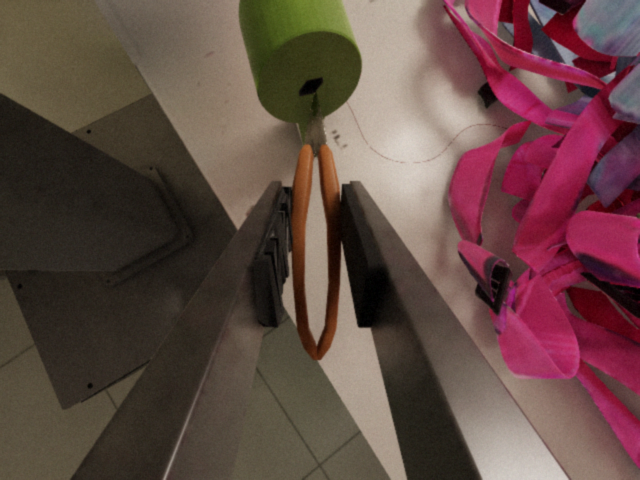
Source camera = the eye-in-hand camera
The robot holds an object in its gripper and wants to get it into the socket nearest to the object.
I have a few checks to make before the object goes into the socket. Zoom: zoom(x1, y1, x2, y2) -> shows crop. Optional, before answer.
zoom(280, 60, 380, 160)
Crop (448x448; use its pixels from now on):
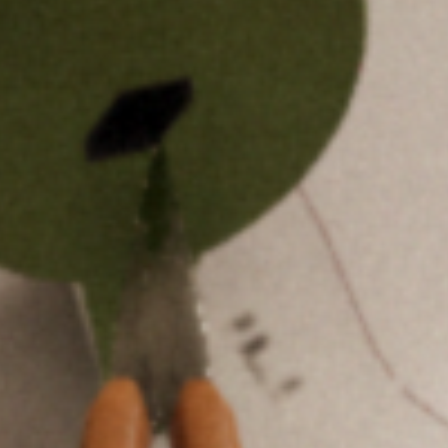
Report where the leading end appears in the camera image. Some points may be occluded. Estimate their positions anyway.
(158,134)
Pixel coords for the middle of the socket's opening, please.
(137,121)
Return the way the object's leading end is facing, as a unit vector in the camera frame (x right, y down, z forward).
[-0.01, -0.99, 0.14]
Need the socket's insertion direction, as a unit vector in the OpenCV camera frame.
[-0.26, -0.96, 0.14]
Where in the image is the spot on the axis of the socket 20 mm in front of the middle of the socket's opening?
(194,310)
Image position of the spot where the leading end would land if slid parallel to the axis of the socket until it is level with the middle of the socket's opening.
(153,118)
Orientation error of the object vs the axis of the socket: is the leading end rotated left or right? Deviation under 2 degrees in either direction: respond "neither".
right
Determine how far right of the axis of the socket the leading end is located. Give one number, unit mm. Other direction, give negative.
1.5
